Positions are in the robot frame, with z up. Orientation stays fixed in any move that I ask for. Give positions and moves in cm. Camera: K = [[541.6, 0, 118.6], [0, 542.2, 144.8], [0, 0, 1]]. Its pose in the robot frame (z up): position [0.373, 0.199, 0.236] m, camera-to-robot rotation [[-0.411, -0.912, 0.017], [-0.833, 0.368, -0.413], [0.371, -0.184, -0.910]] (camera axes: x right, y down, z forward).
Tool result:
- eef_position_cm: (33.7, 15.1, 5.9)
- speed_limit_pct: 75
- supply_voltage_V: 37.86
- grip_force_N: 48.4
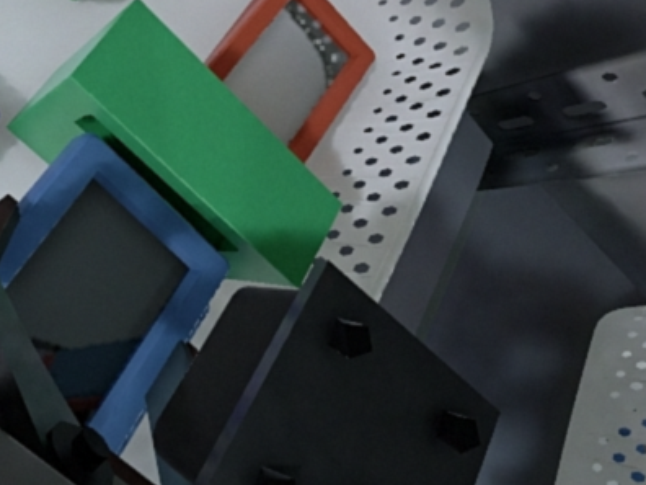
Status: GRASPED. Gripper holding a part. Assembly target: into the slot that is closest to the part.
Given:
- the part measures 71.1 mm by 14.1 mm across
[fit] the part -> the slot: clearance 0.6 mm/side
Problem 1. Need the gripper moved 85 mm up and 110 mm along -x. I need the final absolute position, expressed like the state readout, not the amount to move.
(22.7, 15.1, 14.4)
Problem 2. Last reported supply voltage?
37.86 V
